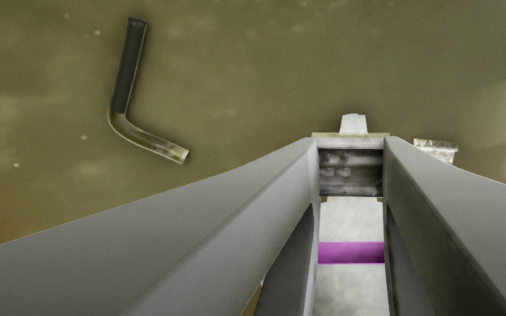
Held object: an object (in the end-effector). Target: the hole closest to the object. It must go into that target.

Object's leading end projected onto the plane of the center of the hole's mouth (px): [353, 245]
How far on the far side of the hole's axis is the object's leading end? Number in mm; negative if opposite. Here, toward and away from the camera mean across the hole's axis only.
2.3
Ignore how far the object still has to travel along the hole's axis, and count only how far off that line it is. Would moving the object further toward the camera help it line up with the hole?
Yes
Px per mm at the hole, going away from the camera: 3.2
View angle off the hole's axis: 47°
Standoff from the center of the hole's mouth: 14.3 mm
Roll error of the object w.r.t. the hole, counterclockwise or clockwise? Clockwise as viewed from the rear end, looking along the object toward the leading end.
Clockwise
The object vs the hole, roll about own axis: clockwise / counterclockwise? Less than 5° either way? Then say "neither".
neither
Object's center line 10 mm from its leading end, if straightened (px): [350, 152]
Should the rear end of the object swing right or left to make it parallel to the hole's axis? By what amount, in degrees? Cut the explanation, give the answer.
0°
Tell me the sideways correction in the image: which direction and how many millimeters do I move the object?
Left, 0.7 mm
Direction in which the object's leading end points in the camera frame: [0.03, 0.86, 0.51]
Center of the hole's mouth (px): [350, 252]
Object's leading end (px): [351, 193]
